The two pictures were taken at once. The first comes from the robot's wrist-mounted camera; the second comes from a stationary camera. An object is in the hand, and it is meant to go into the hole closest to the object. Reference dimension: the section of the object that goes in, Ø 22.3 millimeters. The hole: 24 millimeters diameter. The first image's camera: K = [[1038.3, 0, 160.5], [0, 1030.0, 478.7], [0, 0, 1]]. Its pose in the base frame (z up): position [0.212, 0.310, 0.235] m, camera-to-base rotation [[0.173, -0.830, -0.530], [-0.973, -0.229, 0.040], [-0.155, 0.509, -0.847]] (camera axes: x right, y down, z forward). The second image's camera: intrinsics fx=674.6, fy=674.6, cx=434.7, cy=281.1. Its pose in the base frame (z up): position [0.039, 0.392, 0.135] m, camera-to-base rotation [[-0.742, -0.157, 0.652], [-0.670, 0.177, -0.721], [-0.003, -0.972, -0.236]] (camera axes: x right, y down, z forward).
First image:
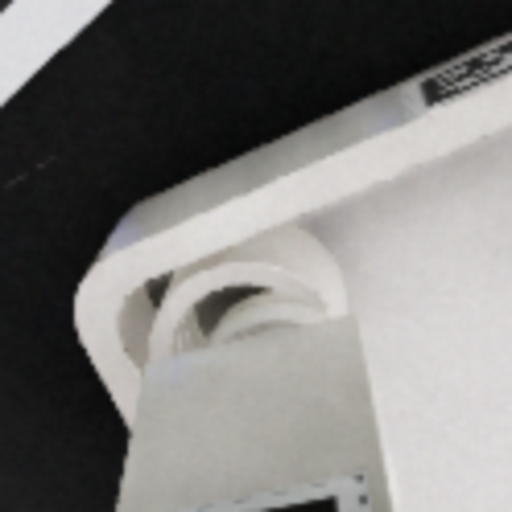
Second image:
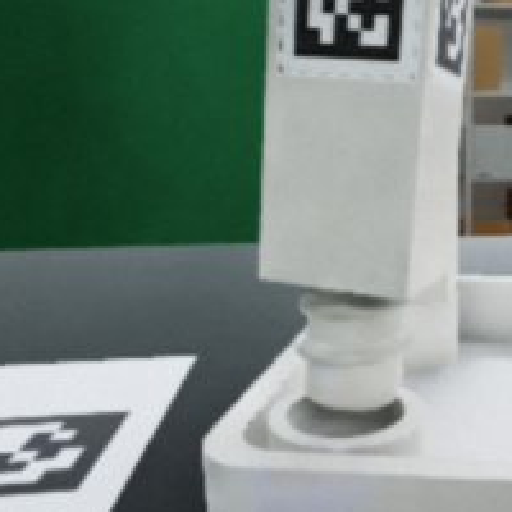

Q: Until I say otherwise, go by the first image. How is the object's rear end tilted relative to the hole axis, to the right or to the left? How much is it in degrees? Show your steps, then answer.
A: Leading end at (273, 346)
30 mm back along its center line: (275, 443)
If it were straight, that would be at (259, 431)
The difference has a component of 17.8 px to the right
At about 7.17 px/mm, that's 17.8 / 7.17 = 2.5 mm
Its rear end leans asin(2.5 / 30) = 5° that way, so its leading end points to the left
Answer: right, 5°
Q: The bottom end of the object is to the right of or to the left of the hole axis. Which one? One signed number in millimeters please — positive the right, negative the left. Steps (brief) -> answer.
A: Leading end at (273, 346), hole at (245, 353)
Gap along the axis ≈ 1.4 mm
Pushed straight in, it lands at (273, 342)
Its miss has a component of 25.9 px to the right
Scale that way ≈ 6.04 px/mm
Offset = 25.9 / 6.04 = 4.3 mm
Answer: 4.3
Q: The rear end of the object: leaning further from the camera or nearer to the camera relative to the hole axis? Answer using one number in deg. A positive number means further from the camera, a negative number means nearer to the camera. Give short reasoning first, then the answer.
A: Leading end at (273, 346)
30 mm back along its center line: (275, 443)
If it were straight, that would be at (259, 431)
The difference has a component of 9.4 px further from the camera
At about 6.24 px/mm, that's 9.4 / 6.24 = 1.5 mm
Its rear end leans asin(1.5 / 30) = 3° that way, so its leading end points nearer to the camera
Answer: 3
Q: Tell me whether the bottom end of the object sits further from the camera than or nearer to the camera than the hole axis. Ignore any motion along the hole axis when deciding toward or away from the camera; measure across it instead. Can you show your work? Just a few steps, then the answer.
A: The first image: leading end at (273, 346), hole at (245, 353)
The second image: leading end at (351, 393), hole at (346, 410)
Let g be the gap along the axis, d the offset away from the first image's camera, and s the offset to the right in the first image
s ≈ 4.3 mm
In the first image it looks -2.2 mm out along the axis: 0.41 g + 0.91 d - 0.03 s = -2.2
In the second image it looks 3.4 mm out along the axis: 0.91 g - 0.3 d + 0.28 s = 3.4
Solving: g = 1.4 mm, d = -2.9 mm
Answer: nearer
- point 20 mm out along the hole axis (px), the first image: (233, 407)
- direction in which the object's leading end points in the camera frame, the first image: [0.08, -0.56, 0.82]
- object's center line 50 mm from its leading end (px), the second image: (367, 158)
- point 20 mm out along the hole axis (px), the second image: (343, 317)
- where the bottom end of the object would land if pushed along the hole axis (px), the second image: (351, 400)
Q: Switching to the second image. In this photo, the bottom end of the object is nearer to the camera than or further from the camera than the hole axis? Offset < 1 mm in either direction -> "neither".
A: further
